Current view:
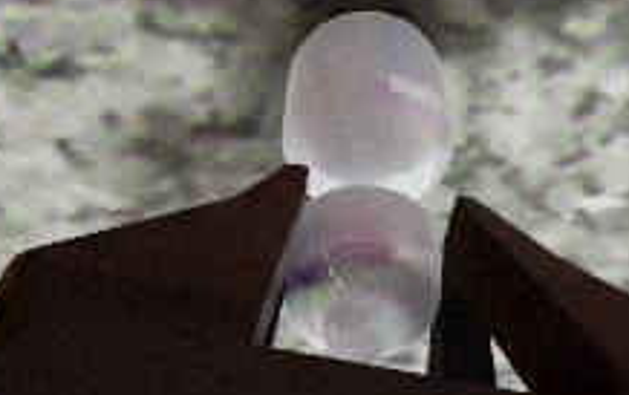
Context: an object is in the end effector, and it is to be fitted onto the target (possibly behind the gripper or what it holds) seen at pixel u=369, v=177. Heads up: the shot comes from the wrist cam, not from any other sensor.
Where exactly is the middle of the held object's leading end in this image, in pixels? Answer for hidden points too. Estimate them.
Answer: (365, 241)
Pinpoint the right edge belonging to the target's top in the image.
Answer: (420, 176)
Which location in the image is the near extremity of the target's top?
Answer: (368, 137)
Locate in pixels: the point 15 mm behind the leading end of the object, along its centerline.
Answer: (358, 317)
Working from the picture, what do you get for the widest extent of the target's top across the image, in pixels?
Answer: 102
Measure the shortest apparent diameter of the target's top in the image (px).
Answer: 77
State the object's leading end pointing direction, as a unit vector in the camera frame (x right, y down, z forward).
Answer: [0.02, -0.57, 0.82]
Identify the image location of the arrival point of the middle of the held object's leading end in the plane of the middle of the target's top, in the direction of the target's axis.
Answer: (363, 143)
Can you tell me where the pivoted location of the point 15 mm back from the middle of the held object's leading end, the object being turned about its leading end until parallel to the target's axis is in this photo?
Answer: (367, 318)
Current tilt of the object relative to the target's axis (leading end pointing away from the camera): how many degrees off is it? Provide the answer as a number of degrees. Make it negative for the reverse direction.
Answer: 1
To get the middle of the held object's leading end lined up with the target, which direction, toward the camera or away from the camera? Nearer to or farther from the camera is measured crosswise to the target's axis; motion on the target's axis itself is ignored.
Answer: away
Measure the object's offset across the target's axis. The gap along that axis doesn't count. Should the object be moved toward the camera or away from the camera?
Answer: away from the camera
